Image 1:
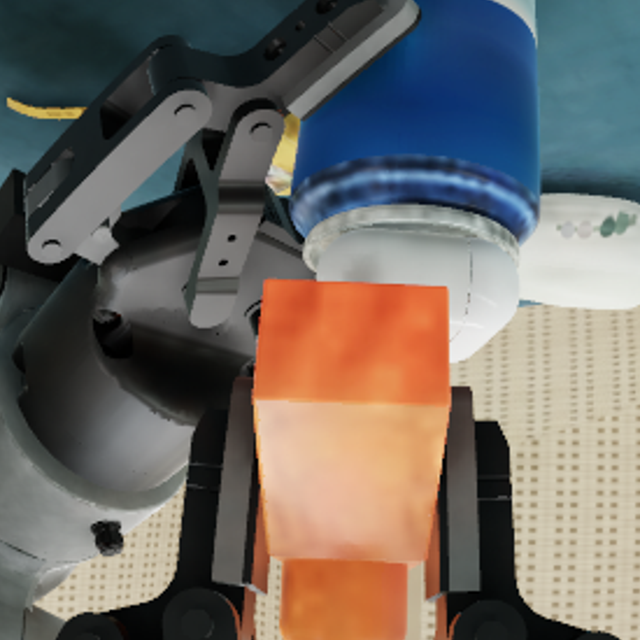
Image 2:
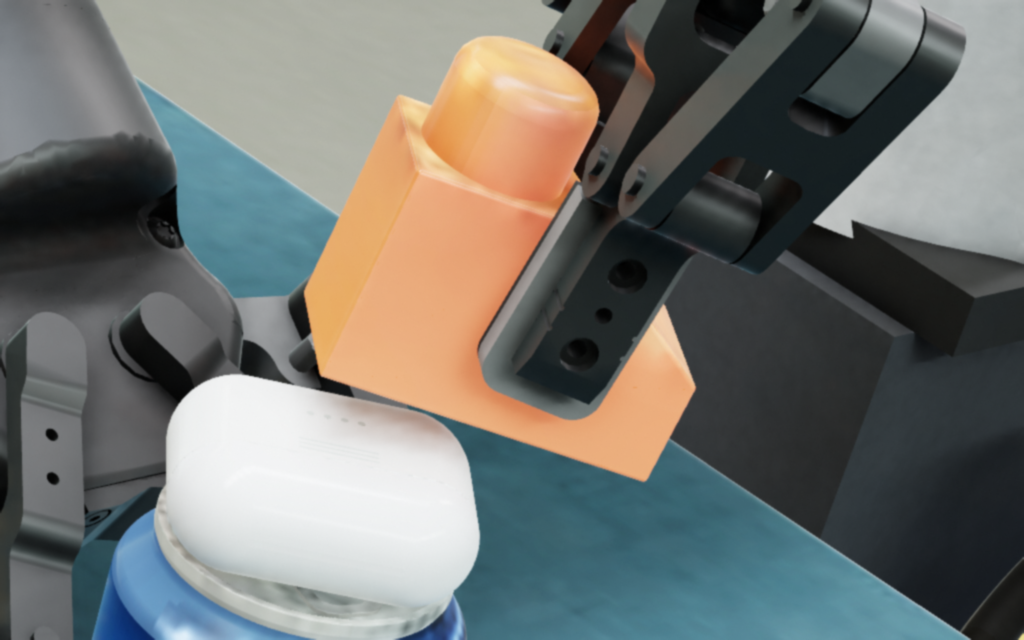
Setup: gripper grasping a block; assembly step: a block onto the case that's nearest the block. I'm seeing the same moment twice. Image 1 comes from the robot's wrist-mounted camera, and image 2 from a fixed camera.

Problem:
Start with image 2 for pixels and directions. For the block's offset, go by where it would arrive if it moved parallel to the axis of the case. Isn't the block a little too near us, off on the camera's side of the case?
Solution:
No

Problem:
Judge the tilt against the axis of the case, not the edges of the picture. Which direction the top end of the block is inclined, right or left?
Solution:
It is inclined to the right.

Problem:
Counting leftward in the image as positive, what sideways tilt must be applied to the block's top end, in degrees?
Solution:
8°

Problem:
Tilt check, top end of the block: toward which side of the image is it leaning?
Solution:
Right

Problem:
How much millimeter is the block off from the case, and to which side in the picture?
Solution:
19.6 mm to the right

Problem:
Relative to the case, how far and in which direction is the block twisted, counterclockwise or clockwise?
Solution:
It's twisted 4° counterclockwise.

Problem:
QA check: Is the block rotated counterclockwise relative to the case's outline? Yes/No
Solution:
Yes

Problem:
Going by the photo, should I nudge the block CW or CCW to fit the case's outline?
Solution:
Nudge it 4° CW.
